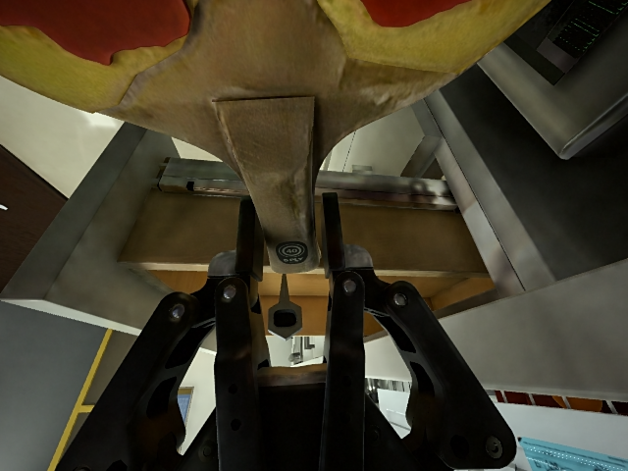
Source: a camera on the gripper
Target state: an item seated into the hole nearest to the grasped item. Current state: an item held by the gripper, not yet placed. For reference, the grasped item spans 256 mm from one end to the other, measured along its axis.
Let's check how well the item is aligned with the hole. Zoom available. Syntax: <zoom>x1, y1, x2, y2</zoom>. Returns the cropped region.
<zoom>70, 91, 450, 471</zoom>
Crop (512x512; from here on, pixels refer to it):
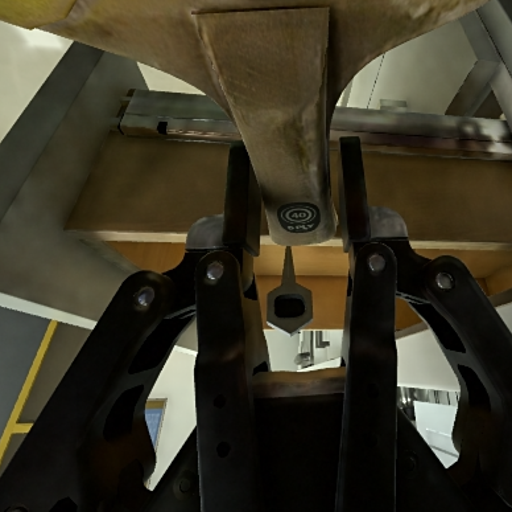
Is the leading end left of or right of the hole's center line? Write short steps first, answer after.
Leading end at [303, 223], hole at [289, 305]
Gap along the axis ≈ 208.7 mm
Pushed straight in, it lands at [296, 306]
Its miss has a component of 7.0 px right
Scale that way ≈ 0.92 px/mm
Offset = 7.0 / 0.92 = 7.6 mm
So: Right
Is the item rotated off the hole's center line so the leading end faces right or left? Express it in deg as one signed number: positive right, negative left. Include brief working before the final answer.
Leading end at [303, 223]
50 mm back along its center line: [295, 160]
If it were straight, that would be at [309, 161]
The difference has a component of 14.3 px left
At about 2.9 px/mm, that's 14.3 / 2.9 = 4.9 mm
Its rear end leans asin(4.9 / 50) = 6° that way, so its leading end points right
So: 6
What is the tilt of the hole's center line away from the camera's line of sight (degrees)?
11°
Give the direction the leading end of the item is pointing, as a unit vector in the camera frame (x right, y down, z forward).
[-0.01, 0.52, 0.86]
